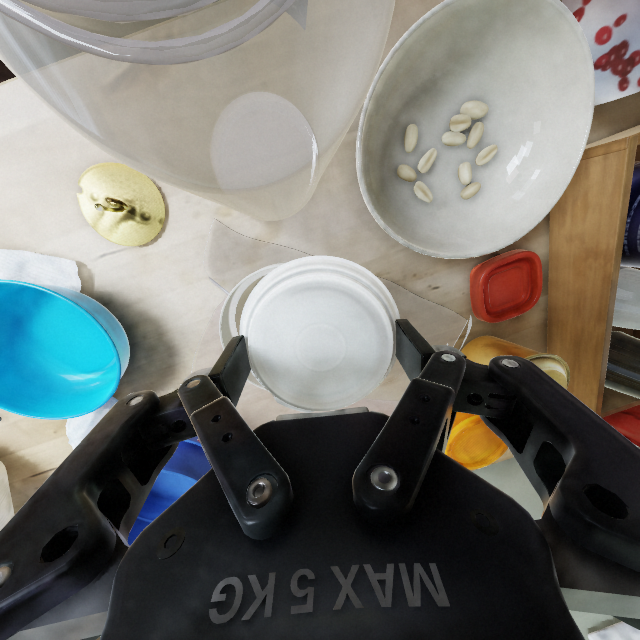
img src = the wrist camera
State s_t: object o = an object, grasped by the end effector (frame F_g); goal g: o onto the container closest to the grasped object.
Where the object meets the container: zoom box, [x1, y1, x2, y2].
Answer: [110, 160, 440, 490]
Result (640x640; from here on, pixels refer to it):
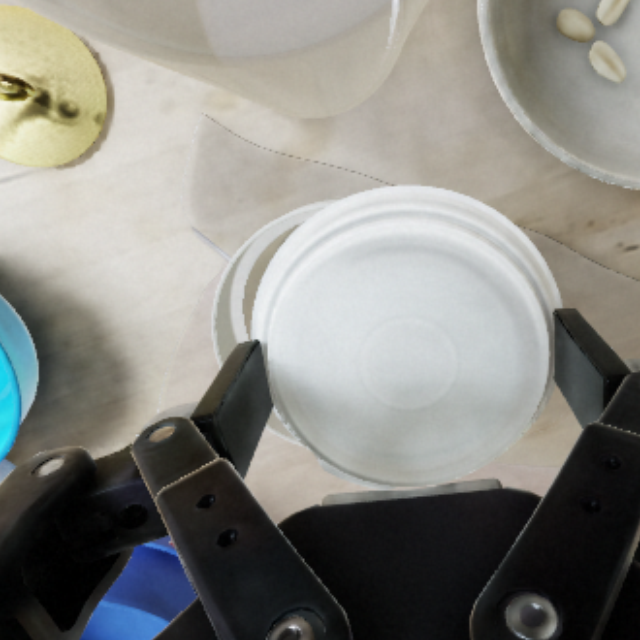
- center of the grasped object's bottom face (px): (406, 351)
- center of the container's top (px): (349, 339)
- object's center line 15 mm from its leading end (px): (406, 369)
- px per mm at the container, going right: 2.9
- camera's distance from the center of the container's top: 16.0 cm
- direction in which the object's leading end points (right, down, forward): [0.00, -0.26, 0.97]
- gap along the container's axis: 18.7 mm
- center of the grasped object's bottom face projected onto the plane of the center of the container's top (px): (401, 328)
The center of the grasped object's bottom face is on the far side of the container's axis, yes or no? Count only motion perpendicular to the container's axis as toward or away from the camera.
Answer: no
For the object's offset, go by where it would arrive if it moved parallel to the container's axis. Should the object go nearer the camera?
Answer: No
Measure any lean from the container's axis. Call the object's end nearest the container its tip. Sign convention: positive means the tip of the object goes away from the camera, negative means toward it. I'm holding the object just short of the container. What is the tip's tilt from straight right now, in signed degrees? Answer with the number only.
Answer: 6
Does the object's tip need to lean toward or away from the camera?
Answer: It needs to lean toward the camera.
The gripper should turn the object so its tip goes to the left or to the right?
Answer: So the tip goes to the left.
